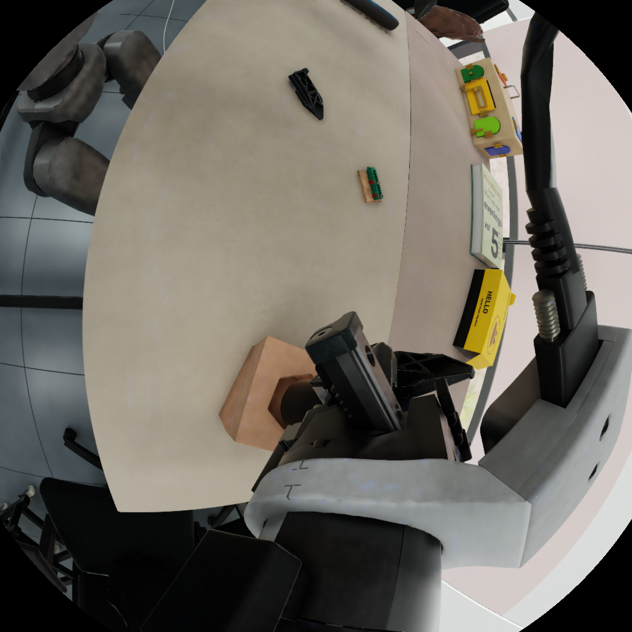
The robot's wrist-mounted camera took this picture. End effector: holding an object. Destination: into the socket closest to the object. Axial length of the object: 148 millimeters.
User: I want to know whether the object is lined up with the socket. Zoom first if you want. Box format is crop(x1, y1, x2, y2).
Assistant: crop(230, 220, 590, 580)
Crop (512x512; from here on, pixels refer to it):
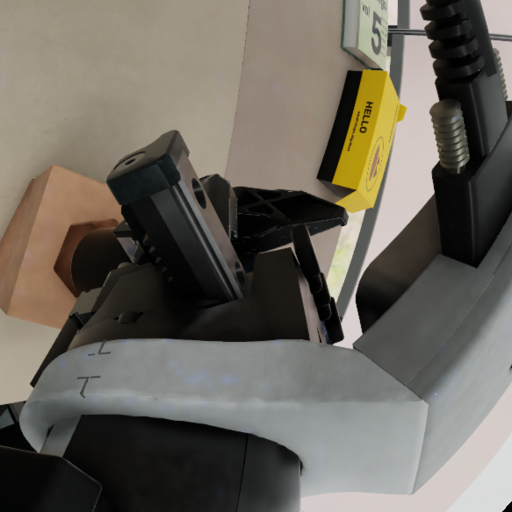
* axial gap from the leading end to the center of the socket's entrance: 8.8 mm
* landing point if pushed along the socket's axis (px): (97, 267)
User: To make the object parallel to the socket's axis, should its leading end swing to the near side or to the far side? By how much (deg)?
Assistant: far side, 14.4°
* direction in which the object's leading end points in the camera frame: [-0.65, 0.23, 0.72]
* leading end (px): (103, 267)
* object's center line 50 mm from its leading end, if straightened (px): (143, 270)
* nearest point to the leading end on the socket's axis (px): (105, 262)
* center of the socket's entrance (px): (99, 262)
